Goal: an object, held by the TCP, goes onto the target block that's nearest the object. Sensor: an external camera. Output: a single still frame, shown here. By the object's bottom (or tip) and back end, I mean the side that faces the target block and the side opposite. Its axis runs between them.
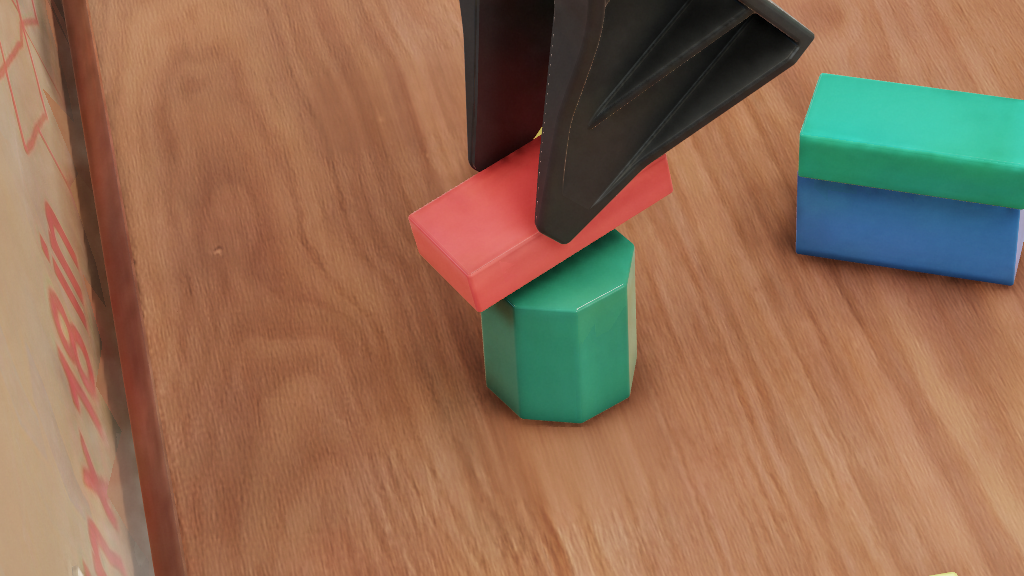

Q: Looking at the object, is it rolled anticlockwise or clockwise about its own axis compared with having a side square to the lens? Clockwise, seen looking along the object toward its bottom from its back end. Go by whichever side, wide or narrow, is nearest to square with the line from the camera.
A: anticlockwise
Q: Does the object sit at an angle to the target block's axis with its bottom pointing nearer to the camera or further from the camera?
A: further
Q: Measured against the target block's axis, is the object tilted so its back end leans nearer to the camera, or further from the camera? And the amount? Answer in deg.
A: 5° nearer
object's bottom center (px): (546, 223)
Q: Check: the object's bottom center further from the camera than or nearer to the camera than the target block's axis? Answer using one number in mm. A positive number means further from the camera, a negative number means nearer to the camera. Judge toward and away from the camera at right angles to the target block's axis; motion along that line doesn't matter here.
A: 5.8
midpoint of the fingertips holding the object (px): (517, 205)
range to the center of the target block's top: 68.3 cm
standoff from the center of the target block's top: 6.9 mm
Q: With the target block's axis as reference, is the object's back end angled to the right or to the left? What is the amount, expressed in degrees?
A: 7° left
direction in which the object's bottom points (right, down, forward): [0.17, 0.67, 0.72]
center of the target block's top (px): (556, 258)
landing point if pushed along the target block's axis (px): (547, 243)
